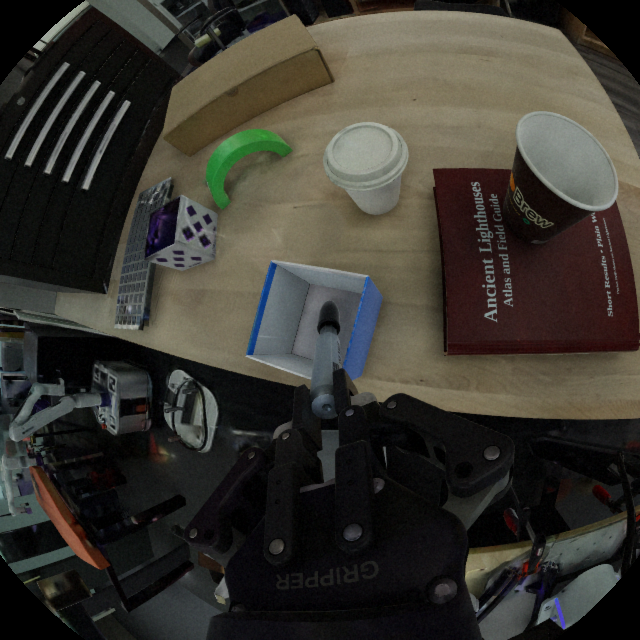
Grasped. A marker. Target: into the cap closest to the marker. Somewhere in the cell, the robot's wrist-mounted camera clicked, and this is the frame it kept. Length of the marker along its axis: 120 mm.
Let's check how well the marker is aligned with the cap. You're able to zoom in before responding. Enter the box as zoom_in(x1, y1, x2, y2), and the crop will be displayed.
zoom_in(280, 290, 380, 390)
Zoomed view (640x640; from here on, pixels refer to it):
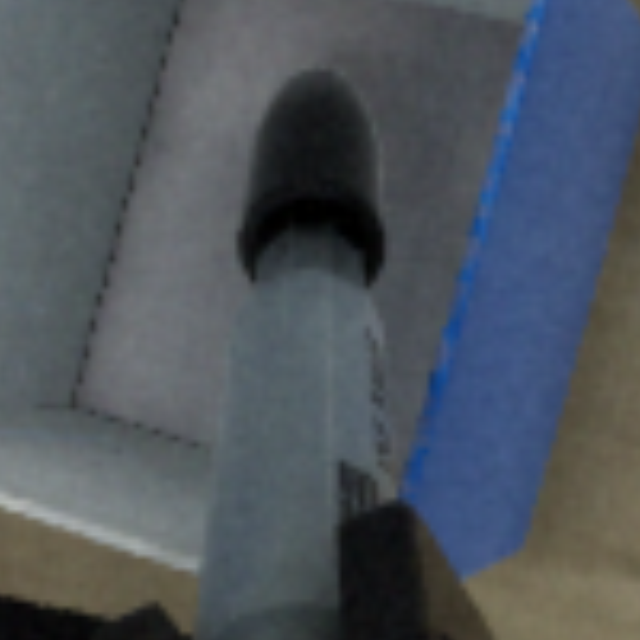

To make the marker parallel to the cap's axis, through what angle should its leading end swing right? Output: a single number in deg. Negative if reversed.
+1

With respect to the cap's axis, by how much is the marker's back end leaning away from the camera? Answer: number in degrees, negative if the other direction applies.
-11

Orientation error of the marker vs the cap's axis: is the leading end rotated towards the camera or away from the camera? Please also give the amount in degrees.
11° away

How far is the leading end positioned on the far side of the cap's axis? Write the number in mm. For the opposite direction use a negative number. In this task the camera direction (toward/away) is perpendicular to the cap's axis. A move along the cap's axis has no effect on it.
+2.7

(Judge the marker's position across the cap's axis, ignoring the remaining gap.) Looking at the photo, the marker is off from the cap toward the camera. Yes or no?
No
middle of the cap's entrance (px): (312, 248)
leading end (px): (310, 275)
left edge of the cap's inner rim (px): (251, 245)
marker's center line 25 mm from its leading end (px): (309, 341)
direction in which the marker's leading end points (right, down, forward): [0.03, -0.31, 0.95]
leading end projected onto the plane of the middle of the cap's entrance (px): (311, 264)
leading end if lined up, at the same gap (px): (311, 259)
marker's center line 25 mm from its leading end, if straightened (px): (305, 371)
